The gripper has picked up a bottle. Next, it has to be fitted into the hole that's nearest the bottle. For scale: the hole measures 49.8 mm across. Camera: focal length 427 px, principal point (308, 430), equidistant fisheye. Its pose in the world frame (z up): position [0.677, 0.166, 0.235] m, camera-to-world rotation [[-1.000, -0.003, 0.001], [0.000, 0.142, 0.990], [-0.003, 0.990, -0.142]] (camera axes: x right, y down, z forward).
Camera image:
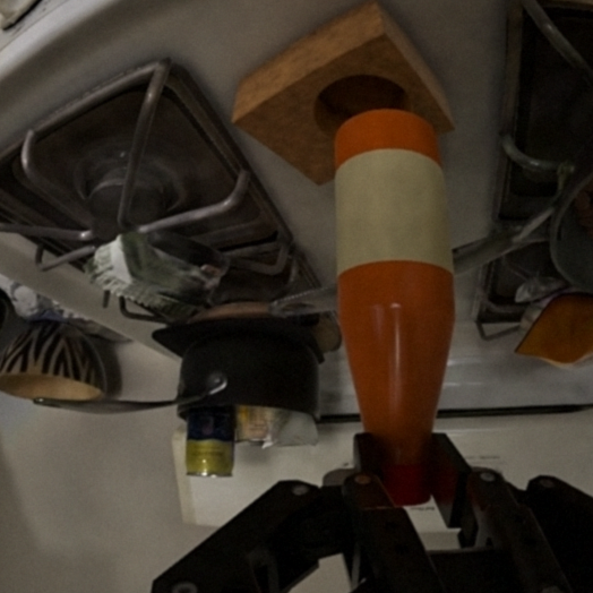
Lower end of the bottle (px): (385, 137)
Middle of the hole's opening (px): (363, 112)
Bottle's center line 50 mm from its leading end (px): (392, 227)
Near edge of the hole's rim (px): (356, 74)
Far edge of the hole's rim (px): (368, 145)
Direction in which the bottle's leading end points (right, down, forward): [0.00, -1.00, -0.03]

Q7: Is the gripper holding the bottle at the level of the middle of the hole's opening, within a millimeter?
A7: No
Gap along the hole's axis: 21.2 mm
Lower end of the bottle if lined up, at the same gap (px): (366, 139)
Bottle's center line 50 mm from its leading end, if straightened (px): (396, 217)
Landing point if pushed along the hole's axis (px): (381, 110)

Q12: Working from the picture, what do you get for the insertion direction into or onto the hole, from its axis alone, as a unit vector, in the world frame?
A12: [0.00, 0.00, -1.00]

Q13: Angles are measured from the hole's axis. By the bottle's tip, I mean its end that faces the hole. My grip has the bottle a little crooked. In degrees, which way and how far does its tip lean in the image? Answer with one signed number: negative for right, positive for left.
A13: -1.9°

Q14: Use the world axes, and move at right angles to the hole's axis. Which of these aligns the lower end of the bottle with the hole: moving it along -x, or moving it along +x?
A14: +x

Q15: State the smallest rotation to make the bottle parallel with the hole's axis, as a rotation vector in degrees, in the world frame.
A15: [10, 0, 0]

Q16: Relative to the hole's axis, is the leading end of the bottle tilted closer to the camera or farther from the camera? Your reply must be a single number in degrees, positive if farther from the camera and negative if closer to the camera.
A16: -9.5

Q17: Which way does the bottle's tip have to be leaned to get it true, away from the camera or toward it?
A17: Away

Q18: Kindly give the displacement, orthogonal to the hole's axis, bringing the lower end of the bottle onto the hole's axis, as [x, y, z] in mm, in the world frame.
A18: [8.9, 2.3, 0.0]
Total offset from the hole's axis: 9.2 mm
